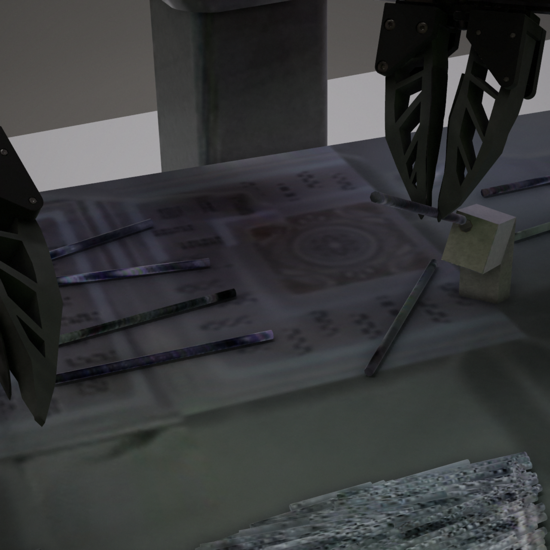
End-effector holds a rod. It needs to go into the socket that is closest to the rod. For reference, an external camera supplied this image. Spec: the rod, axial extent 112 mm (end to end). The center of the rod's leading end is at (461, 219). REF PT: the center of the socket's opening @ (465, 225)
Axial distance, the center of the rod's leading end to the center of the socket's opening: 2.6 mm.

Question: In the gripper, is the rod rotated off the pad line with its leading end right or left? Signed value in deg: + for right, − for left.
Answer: 1
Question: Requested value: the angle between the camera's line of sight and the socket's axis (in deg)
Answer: 14
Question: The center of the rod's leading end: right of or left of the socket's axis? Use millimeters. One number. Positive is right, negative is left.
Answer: -1.3
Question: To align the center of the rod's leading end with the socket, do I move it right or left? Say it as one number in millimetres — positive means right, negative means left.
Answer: 1.3
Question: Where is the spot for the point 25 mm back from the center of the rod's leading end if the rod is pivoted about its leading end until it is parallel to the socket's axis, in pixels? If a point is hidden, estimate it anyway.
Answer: (449, 224)
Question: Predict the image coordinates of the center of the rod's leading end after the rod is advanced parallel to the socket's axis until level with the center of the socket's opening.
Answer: (463, 219)
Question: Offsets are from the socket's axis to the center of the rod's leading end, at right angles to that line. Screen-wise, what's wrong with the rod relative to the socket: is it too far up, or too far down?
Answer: It's too far up on the screen.
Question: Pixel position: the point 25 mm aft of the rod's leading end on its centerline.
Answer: (445, 215)
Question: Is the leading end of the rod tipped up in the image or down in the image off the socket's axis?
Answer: Down
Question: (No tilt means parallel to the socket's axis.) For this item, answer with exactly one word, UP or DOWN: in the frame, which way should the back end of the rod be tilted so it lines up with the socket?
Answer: DOWN
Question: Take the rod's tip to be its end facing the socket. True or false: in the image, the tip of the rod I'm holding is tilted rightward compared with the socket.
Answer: True
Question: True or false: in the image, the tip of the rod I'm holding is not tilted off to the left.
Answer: True
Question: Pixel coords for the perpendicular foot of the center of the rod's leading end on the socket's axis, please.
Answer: (464, 226)
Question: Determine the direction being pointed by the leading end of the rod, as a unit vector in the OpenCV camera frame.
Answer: [0.45, 0.04, 0.89]
